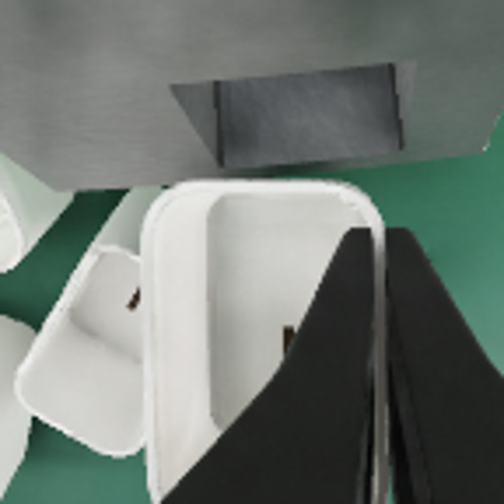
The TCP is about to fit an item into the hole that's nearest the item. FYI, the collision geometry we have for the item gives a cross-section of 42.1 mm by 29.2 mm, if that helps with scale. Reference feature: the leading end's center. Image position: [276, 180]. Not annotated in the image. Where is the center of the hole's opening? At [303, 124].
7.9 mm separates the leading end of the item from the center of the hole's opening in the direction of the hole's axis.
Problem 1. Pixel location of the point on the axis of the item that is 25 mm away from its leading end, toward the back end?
[278, 353]

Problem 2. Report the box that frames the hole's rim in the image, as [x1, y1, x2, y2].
[167, 60, 417, 169]

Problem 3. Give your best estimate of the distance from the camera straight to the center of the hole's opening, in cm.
13.1 cm

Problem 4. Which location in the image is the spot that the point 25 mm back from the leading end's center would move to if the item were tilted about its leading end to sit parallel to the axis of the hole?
[293, 356]

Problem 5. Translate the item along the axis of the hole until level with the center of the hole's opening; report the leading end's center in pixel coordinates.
[271, 126]

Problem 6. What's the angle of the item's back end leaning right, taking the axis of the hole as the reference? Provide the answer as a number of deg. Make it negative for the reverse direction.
-4.9

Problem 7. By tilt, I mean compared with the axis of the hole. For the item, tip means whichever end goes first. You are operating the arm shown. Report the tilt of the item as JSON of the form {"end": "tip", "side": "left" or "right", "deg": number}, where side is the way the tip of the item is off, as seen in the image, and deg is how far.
{"end": "tip", "side": "right", "deg": 4.9}

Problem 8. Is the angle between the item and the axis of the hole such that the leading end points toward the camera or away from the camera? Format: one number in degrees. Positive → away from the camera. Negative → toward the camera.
-13.5

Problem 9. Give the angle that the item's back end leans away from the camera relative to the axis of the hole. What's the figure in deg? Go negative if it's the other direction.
+13.5

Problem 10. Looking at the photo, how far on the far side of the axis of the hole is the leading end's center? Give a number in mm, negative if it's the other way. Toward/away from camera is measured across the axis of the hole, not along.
-0.1

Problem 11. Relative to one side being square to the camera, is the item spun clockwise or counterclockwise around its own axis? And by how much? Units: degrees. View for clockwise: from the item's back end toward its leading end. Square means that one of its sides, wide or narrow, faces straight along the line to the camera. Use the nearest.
counterclockwise, 5.0°
